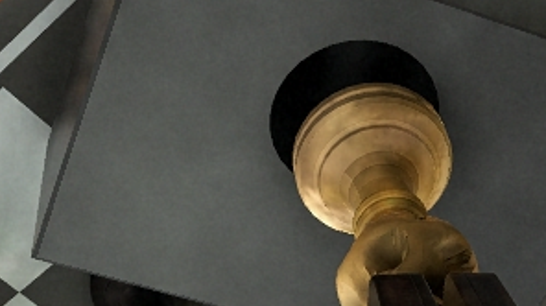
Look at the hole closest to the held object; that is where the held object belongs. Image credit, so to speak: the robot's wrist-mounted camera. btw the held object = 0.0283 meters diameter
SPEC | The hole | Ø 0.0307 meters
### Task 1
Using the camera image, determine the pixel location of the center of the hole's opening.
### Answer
(354, 119)
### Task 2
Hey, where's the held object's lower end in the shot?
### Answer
(368, 151)
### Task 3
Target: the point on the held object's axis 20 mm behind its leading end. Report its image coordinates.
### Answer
(385, 206)
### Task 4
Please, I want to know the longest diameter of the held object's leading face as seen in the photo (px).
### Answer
156
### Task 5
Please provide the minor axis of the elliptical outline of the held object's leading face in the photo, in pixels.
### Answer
134
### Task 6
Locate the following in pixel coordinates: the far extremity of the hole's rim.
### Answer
(374, 187)
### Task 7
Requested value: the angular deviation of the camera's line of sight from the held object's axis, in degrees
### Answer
29
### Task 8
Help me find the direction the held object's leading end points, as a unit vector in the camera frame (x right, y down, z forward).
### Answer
[-0.03, -0.57, 0.82]
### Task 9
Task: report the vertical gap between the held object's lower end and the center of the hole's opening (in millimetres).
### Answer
0.7
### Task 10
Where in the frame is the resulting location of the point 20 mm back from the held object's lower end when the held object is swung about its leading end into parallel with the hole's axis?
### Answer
(386, 209)
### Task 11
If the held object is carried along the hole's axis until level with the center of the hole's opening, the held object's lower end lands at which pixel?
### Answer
(368, 149)
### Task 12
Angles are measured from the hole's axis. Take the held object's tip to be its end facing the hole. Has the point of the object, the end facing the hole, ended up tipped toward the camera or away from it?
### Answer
Away from it
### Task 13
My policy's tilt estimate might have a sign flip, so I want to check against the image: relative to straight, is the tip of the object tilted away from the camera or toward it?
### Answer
The tip is tilted away from the camera.
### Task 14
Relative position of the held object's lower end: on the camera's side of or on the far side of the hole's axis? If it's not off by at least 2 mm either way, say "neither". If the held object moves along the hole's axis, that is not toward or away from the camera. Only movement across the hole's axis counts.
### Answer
Far side
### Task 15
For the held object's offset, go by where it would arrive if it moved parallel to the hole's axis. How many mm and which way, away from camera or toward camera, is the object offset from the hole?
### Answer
7.0 mm away from the camera.
